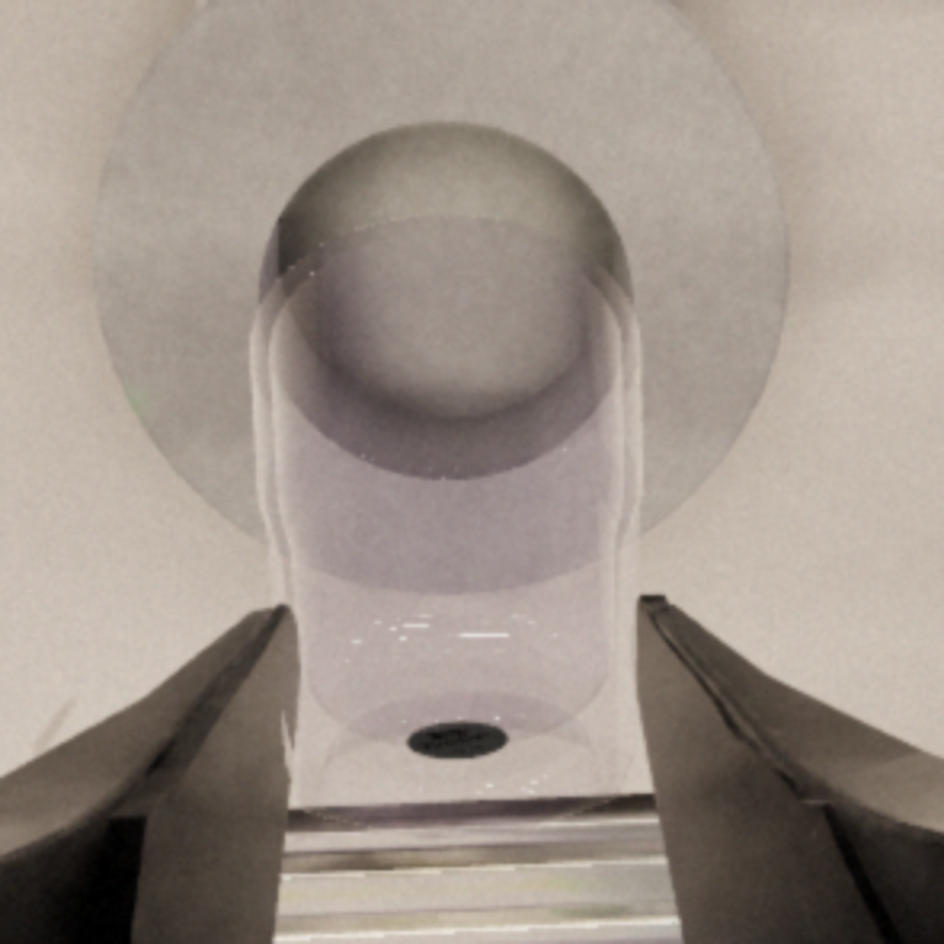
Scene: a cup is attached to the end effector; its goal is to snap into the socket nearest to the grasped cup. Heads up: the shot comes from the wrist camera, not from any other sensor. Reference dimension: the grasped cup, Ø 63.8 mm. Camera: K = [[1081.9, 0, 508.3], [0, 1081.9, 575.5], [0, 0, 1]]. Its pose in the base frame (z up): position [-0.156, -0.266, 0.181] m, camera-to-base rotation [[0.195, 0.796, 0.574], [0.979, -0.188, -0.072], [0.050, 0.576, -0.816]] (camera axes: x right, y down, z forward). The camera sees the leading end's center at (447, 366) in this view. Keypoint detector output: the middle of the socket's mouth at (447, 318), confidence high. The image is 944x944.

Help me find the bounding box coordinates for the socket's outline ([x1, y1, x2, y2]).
[259, 121, 632, 480]
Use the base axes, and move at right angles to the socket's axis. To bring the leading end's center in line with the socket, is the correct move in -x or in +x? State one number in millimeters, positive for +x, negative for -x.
-2.9
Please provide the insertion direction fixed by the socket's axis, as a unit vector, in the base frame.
[0.00, 0.00, -1.00]
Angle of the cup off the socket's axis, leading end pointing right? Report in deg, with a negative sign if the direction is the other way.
-1
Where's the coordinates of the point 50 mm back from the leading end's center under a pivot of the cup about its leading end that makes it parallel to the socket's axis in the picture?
(449, 529)
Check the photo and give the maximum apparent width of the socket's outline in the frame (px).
375 px
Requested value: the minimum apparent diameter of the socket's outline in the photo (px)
356 px
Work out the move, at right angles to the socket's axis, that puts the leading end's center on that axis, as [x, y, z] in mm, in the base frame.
[-2.9, 0.8, 0.0]
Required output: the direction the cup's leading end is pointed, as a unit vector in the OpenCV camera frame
[-0.06, -0.86, 0.50]
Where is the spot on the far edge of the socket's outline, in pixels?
(449, 480)
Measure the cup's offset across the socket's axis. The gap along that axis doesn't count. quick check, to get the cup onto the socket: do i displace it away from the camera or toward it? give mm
toward the camera, 3.0 mm
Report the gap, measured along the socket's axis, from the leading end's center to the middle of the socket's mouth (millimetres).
13.3 mm
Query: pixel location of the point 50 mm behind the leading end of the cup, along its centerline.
(457, 635)
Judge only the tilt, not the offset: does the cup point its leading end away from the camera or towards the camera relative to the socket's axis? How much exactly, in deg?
towards, 25 degrees
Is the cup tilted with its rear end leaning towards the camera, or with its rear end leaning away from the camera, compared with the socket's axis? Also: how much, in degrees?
away, 25 degrees
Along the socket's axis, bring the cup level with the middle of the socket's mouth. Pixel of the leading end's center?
(447, 334)
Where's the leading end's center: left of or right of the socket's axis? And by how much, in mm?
left, 0.1 mm
